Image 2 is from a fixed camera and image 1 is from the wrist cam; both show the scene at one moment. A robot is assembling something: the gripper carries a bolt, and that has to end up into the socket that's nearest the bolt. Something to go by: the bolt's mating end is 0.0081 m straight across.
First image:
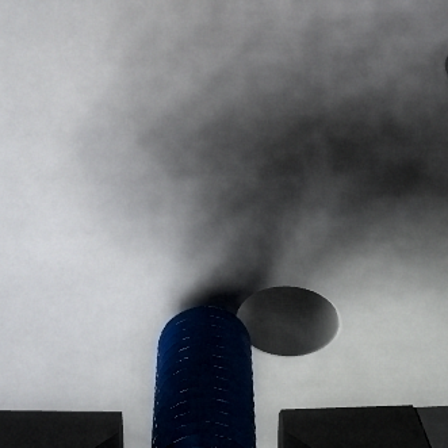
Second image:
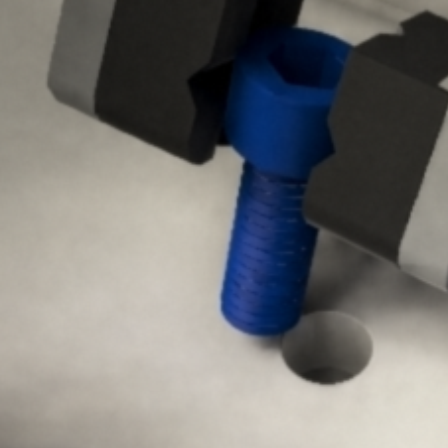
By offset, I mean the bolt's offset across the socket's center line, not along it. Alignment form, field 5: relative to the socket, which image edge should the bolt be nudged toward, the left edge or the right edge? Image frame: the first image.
Right edge
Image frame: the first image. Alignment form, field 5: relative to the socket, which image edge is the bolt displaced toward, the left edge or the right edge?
Left edge
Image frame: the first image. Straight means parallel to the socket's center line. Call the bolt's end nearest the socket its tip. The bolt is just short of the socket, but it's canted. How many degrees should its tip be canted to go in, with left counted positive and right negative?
-3°
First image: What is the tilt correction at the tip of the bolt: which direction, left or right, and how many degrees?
Right, 3°
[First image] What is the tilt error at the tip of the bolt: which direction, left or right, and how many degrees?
Left, 3°
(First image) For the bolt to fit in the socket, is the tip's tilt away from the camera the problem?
Yes
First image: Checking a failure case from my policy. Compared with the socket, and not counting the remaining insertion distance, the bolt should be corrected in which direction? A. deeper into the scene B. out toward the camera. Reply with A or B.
B
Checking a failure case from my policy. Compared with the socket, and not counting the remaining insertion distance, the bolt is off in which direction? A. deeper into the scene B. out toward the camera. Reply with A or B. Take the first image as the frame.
A
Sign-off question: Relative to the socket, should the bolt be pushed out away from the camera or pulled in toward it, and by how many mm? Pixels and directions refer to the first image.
In toward the camera, 0.7 mm
